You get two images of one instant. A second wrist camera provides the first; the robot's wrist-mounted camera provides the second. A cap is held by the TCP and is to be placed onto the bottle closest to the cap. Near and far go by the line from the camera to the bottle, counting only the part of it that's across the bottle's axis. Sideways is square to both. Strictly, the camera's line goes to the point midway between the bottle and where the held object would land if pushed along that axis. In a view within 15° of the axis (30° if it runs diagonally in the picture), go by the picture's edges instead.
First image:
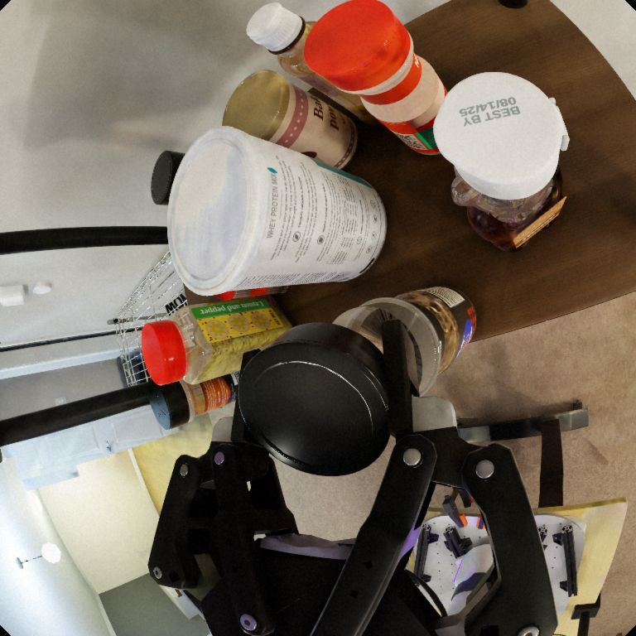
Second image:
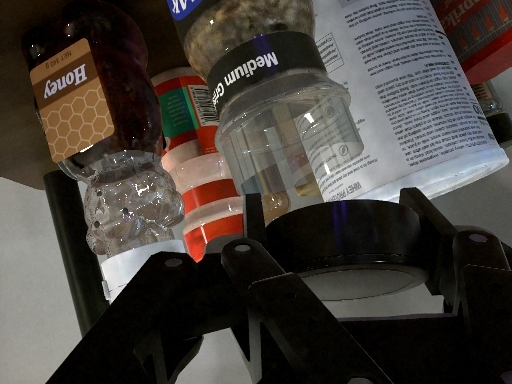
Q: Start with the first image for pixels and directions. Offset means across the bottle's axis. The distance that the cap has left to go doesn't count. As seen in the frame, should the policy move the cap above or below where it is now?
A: Above

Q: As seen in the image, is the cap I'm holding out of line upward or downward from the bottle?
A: downward

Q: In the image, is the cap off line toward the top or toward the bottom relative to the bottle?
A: Toward the bottom

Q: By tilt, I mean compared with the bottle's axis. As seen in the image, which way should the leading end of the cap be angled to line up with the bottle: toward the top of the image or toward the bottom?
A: bottom

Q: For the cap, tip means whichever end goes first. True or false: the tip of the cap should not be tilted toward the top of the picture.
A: True

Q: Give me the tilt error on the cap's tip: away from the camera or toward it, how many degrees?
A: Away from the camera, 11°

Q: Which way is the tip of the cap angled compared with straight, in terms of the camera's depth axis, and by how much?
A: Away from the camera, 11°

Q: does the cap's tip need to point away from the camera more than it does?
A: no

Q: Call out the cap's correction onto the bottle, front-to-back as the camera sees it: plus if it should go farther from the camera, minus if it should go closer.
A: -5.6 mm

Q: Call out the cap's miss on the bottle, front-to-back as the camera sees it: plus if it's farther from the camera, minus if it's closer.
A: +5.6 mm
